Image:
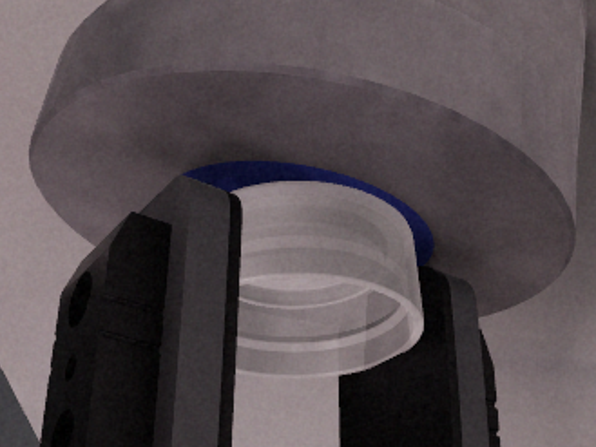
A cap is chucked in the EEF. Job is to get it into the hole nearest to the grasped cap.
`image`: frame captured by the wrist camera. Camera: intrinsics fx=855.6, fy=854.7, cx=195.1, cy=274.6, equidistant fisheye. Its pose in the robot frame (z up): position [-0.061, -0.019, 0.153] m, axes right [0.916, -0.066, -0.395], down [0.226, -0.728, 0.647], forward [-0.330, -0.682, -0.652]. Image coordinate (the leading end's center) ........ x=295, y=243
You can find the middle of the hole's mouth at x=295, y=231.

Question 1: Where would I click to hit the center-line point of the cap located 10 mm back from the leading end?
x=295, y=311

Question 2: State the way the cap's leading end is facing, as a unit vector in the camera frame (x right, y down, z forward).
[0.04, -0.89, 0.46]

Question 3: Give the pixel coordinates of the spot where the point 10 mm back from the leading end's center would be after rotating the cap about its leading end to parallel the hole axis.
x=281, y=313

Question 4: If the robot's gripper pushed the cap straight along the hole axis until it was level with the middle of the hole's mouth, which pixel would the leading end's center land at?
x=301, y=210

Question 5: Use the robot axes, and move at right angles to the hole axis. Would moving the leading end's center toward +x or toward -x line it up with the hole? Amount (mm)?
-x, 2 mm

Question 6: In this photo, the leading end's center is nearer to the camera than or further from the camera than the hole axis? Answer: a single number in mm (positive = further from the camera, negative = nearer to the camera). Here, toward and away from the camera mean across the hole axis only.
-7

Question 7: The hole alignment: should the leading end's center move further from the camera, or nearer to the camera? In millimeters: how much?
Further, 7 mm

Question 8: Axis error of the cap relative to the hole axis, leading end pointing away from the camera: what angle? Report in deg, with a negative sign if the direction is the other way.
7

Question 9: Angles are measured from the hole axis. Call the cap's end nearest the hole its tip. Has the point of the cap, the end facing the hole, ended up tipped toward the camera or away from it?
Away from it

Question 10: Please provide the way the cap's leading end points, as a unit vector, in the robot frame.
[-0.31, 0.33, -0.89]

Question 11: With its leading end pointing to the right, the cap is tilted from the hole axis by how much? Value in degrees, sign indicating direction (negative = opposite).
-10

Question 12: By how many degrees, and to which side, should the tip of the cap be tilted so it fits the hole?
10° to the right

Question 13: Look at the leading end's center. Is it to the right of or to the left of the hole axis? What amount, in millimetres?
0 mm

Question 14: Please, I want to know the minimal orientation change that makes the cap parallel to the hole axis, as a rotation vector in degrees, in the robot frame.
[4, -10, -5]

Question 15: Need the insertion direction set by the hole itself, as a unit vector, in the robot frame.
[-0.13, 0.42, -0.90]
